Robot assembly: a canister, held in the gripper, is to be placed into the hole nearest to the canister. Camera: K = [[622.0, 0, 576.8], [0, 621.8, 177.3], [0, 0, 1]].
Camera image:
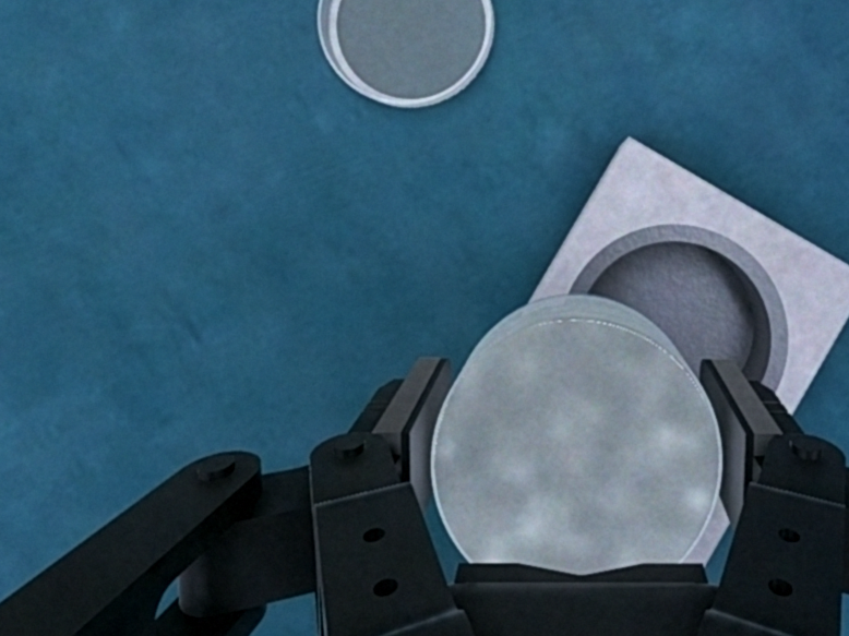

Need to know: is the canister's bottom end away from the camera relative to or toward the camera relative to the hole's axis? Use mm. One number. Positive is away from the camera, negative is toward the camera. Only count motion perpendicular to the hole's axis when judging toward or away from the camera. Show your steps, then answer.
Leading end at (575,408), hole at (673,338)
Gap along the axis ≈ 32.2 mm
Pushed straight in, it lands at (575,369)
Its miss has a component of 2.5 px away from the camera
Scale that way ≈ 3.4 px/mm
Offset = 2.5 / 3.4 = 0.7 mm
Answer: +0.7
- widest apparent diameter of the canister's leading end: 231 px
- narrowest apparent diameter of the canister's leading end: 227 px
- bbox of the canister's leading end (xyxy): [460, 293, 688, 523]
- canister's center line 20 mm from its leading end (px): (576,441)
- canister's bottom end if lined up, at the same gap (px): (694,370)
